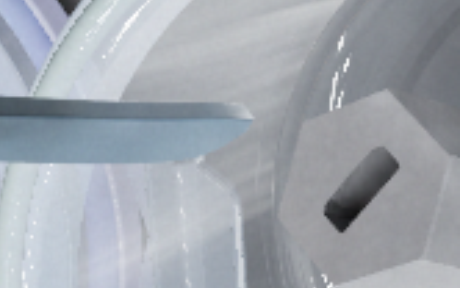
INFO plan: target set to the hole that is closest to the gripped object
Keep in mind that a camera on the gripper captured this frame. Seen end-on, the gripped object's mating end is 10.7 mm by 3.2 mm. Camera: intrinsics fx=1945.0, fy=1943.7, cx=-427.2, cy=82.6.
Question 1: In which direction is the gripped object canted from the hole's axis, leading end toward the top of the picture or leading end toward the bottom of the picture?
Up

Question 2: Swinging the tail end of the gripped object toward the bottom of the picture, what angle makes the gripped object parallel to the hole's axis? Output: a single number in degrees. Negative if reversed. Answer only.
-5.0

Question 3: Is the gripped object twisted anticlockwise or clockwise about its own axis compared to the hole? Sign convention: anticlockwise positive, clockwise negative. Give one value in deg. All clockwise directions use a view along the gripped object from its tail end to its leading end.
-15.7

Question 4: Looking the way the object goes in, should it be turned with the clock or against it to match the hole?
Against it

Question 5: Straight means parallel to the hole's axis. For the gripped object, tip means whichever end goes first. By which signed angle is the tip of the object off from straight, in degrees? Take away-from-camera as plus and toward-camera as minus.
+19.8°

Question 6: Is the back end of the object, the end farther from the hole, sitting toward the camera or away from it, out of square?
Toward the camera

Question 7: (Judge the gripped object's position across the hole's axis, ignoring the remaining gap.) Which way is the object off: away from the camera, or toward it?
toward
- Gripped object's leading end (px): (229, 131)
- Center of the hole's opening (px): (359, 188)
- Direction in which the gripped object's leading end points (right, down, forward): [0.66, 0.03, 0.75]
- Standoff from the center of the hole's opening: 28 mm
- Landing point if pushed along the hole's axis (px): (373, 167)
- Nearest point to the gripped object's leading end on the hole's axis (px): (216, 153)
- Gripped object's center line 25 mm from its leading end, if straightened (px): (88, 96)
